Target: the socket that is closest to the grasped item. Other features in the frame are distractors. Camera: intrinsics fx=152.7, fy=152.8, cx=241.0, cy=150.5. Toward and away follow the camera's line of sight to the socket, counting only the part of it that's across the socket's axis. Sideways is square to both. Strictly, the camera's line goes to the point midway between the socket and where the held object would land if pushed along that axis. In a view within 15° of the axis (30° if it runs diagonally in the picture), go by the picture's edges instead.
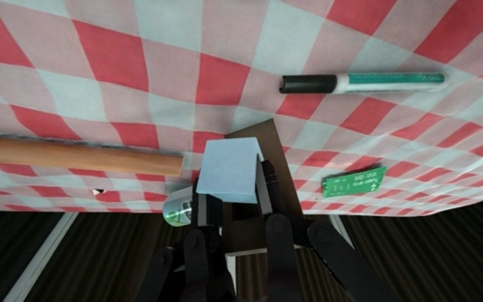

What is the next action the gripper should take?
Swing the grasped item's rear end 14.0 deg away from the camera, pivoting on its leading end. Turn it 12.6 deg counterclockwise, as seen from its rear end. Move the grasped item 1.9 mm right and 10.2 mm towards the camera. Then guide it straight in.
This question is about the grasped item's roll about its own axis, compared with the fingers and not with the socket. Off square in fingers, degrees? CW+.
+13.8°
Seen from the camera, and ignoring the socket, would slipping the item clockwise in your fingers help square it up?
No
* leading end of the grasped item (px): (241, 179)
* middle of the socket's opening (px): (254, 191)
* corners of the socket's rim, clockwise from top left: (231, 175), (273, 164), (284, 211), (232, 221)
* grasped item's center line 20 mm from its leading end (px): (234, 171)
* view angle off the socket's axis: 30.5 deg
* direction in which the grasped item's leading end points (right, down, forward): [0.26, 0.44, 0.86]
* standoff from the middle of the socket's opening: 8.5 mm
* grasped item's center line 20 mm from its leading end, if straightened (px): (231, 166)
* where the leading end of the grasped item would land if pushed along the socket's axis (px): (245, 184)
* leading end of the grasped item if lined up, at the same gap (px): (250, 186)
